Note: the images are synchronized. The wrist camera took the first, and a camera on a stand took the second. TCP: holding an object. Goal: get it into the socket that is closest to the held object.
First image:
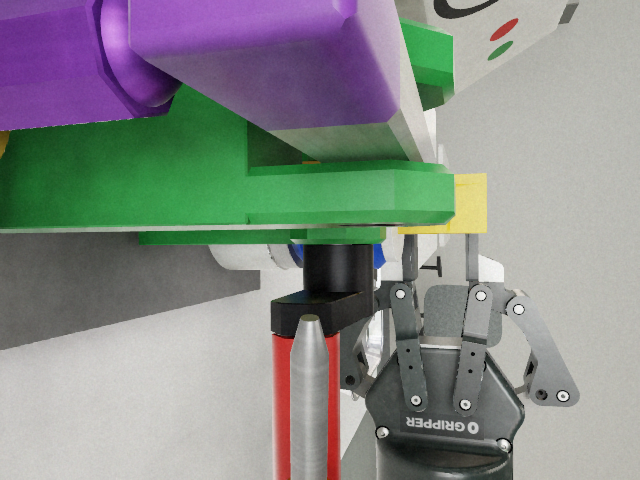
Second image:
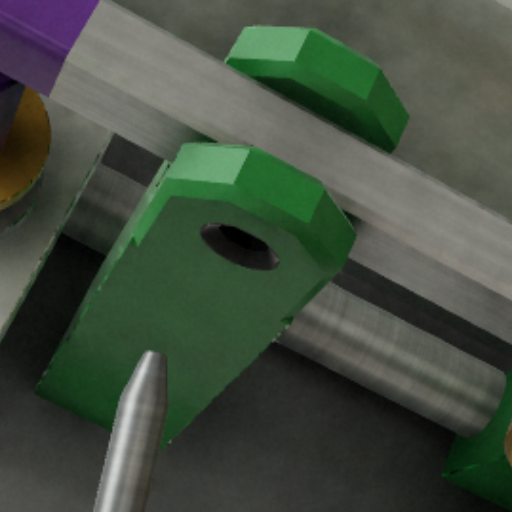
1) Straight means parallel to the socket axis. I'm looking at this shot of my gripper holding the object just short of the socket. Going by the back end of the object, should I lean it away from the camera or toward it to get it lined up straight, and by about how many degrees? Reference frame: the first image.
Toward the camera, 15°

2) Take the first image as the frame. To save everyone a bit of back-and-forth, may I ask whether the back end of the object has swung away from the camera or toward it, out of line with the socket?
Away

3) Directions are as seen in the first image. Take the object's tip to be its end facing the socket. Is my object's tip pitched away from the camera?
No.

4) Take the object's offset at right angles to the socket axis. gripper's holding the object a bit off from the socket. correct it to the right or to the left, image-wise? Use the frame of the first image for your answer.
to the right

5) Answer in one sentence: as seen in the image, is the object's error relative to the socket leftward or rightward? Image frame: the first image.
Its error is leftward.

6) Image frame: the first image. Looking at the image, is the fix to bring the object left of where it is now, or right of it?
The fix is to bring it right.
